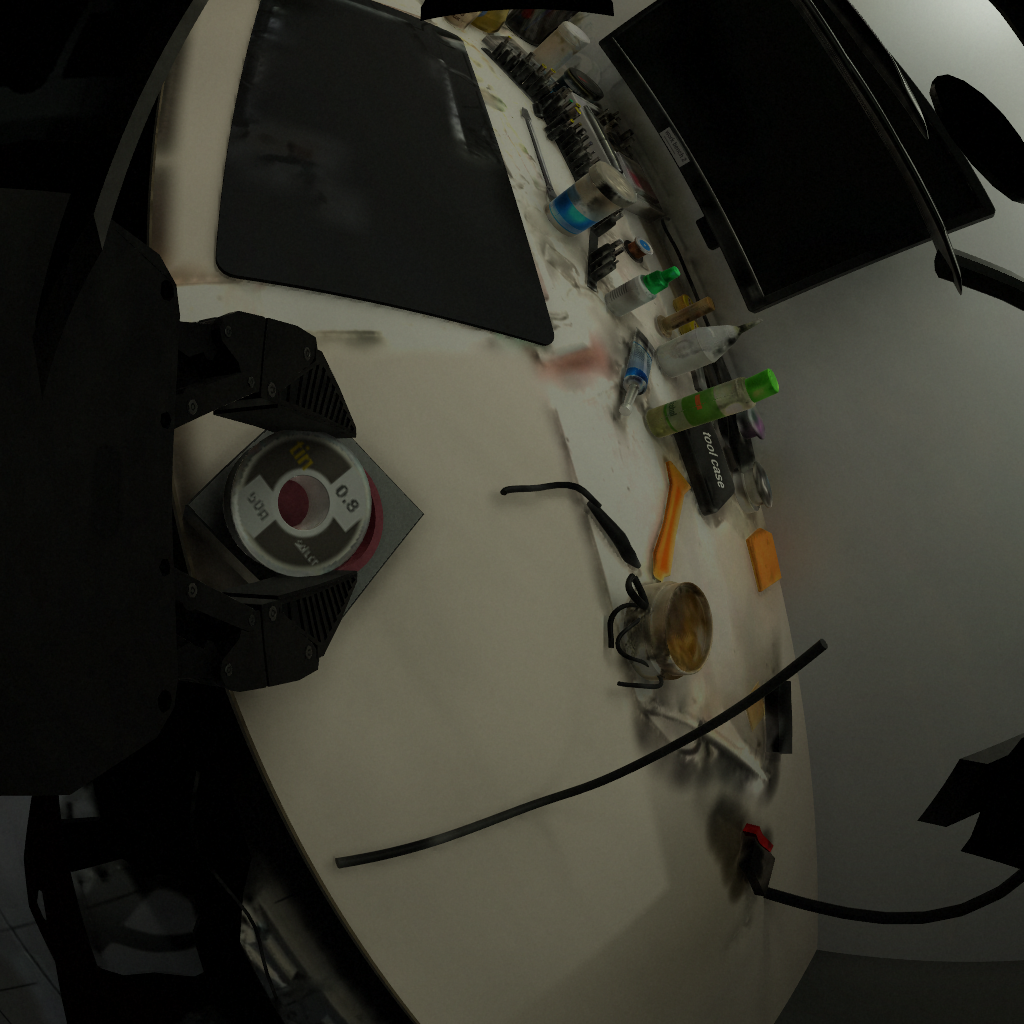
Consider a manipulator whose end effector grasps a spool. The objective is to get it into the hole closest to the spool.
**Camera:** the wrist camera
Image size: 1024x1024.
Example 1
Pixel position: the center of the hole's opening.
x=319, y=510

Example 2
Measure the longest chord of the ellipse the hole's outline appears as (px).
124

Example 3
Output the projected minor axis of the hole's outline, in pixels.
111

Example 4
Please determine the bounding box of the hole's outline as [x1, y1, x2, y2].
[260, 451, 375, 572]

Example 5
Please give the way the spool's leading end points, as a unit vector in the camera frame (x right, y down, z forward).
[-0.63, -0.02, 0.78]

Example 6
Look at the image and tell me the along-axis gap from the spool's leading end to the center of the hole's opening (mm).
10.4

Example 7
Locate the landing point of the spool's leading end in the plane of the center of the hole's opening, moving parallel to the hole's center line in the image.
x=280, y=508

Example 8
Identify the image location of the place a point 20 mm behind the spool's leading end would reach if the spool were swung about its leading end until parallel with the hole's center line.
x=298, y=491

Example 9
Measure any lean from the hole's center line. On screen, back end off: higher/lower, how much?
Lower, 14°

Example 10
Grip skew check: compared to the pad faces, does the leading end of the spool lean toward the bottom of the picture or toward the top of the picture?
up

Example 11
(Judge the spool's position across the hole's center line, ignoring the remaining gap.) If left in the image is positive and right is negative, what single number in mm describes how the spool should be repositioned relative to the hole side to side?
-18.9 mm

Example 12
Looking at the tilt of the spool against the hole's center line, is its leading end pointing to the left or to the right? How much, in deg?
2° left

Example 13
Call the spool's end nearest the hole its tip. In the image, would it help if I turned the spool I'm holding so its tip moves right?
Yes
